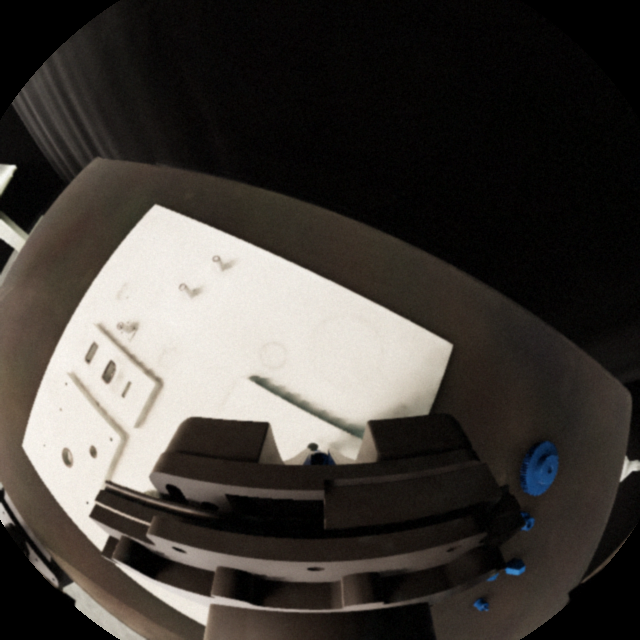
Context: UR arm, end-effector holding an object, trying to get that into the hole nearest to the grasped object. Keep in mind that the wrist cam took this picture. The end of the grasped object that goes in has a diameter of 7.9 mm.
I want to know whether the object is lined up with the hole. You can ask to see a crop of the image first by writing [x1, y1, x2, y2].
[270, 400, 370, 500]
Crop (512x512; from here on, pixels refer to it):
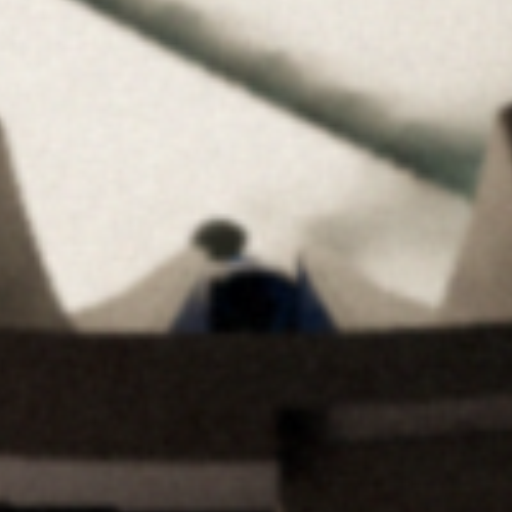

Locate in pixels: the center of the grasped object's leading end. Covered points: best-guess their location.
(246, 281)

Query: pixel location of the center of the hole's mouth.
(221, 248)

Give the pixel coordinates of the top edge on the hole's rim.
(221, 218)

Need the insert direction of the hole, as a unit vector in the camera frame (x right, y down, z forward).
[-0.05, 0.34, 0.94]

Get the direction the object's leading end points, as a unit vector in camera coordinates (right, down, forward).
[-0.04, 0.35, 0.94]

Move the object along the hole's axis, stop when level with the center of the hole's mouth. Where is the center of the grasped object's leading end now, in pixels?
(243, 268)

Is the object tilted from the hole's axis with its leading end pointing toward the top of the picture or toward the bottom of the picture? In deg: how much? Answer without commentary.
down, 0.8°

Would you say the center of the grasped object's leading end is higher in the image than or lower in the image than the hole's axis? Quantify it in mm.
lower, 3.1 mm
